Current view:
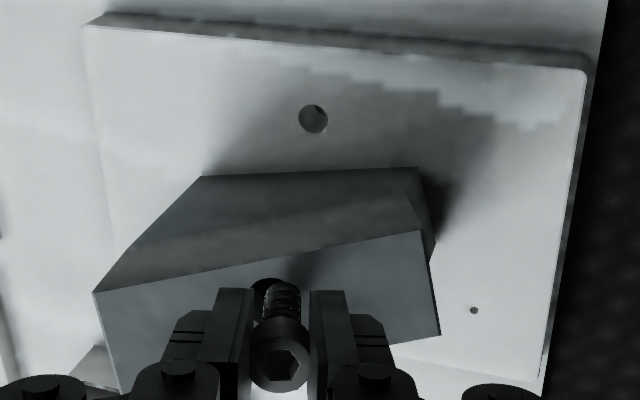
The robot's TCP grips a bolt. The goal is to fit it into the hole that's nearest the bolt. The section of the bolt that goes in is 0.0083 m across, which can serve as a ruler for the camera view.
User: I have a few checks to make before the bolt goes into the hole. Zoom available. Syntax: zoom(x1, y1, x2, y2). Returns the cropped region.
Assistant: zoom(210, 210, 380, 380)
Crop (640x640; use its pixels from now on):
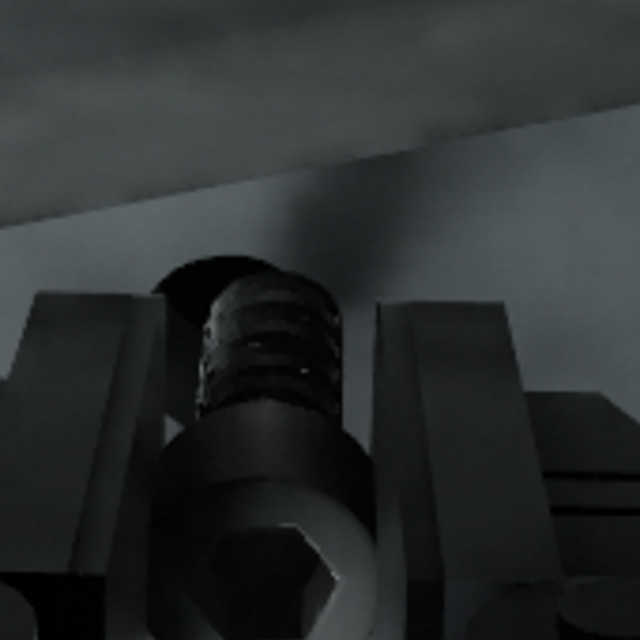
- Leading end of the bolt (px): (274, 328)
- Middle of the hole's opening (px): (229, 347)
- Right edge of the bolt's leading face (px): (343, 336)
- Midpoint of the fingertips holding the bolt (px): (263, 520)
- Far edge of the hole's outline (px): (217, 438)
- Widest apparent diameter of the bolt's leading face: 139 px
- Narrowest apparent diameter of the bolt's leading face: 122 px
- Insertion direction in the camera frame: [-0.01, -0.23, 0.97]
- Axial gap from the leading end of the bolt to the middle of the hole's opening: 3.4 mm
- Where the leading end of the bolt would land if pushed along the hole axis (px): (276, 309)
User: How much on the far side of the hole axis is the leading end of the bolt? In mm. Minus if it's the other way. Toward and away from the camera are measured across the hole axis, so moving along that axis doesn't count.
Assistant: -2.8
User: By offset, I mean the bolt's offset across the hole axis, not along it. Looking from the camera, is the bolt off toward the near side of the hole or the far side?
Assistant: Near side
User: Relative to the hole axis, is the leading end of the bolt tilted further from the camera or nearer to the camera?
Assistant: Nearer
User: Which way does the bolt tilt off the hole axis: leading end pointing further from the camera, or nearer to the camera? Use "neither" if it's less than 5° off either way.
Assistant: Nearer
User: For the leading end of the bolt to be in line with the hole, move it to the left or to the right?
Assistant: Left
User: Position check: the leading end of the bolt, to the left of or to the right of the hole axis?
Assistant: Right
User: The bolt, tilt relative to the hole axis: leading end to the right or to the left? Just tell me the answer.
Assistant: Left
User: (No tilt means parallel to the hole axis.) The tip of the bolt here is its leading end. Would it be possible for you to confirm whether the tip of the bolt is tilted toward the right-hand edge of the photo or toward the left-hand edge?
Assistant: It is tilted toward the left-hand edge.
